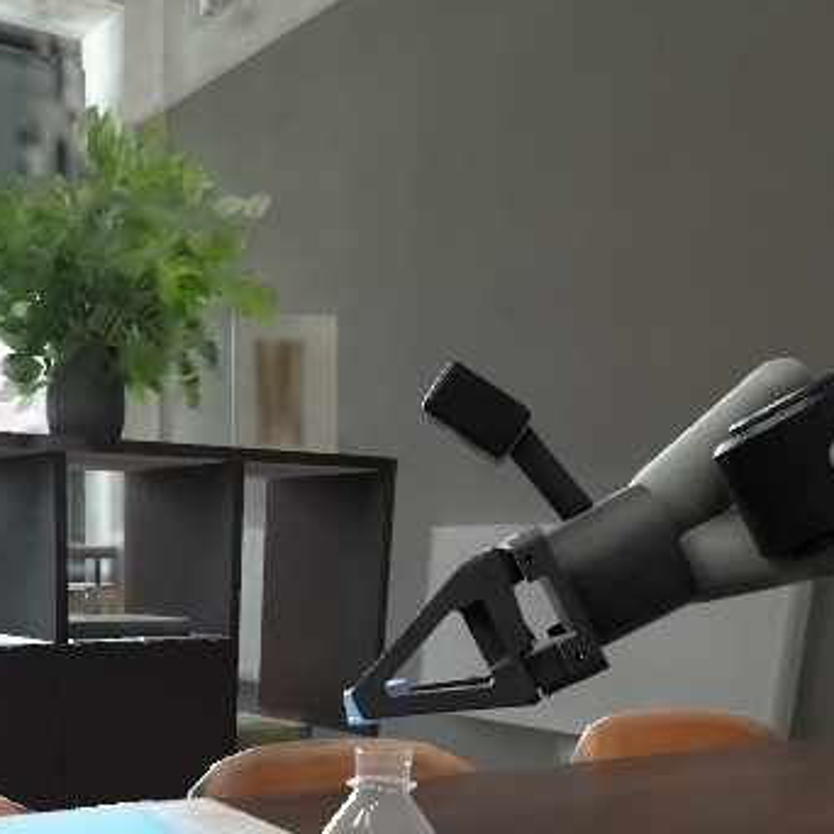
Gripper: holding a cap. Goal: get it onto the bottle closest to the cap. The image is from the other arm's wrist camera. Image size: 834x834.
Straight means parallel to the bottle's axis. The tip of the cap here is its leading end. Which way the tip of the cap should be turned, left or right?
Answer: It should be turned to the left.

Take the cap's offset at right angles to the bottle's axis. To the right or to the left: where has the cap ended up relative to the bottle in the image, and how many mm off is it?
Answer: To the left, 2 mm

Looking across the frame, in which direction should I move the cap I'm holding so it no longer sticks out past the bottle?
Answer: To the right.
